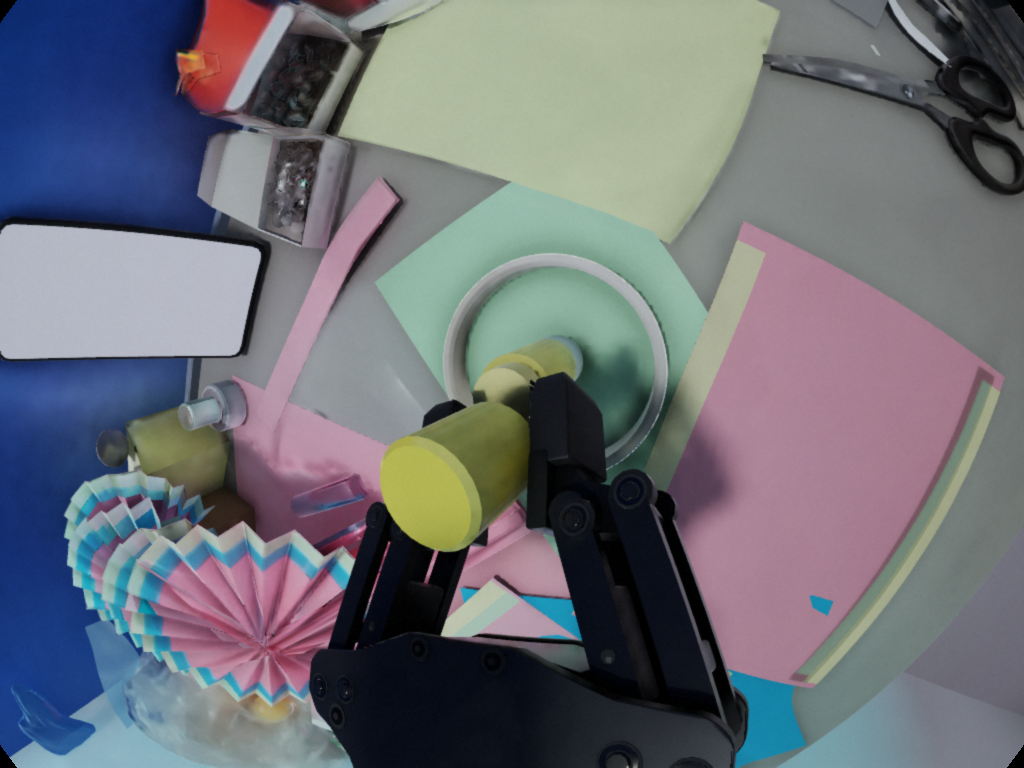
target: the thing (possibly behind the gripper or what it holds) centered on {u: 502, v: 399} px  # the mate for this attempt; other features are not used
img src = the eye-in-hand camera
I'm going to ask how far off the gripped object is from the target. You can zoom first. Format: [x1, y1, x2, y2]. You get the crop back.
[380, 290, 640, 550]
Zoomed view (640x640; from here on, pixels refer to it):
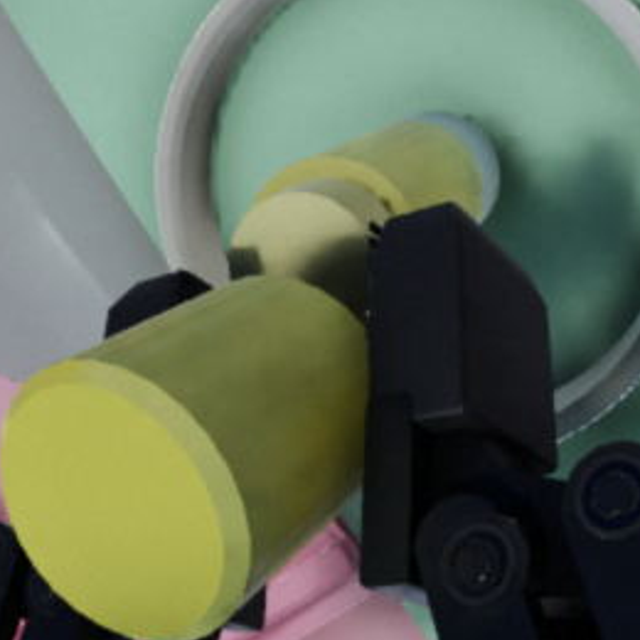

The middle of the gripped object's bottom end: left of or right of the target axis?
Right

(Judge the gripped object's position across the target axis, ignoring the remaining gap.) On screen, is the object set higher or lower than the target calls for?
lower

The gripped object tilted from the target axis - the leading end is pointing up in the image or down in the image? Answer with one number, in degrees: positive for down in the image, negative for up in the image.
-1

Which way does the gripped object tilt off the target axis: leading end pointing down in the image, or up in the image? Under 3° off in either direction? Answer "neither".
neither

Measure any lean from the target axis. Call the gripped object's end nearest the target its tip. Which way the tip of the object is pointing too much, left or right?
It points too much to the right.

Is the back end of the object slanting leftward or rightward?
It slants leftward.
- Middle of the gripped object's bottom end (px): (281, 396)
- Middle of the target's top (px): (301, 270)
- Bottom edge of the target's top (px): (301, 346)
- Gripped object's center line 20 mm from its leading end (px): (139, 492)
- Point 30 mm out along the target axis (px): (172, 361)
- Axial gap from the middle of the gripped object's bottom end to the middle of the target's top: 21.9 mm
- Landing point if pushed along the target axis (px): (355, 322)
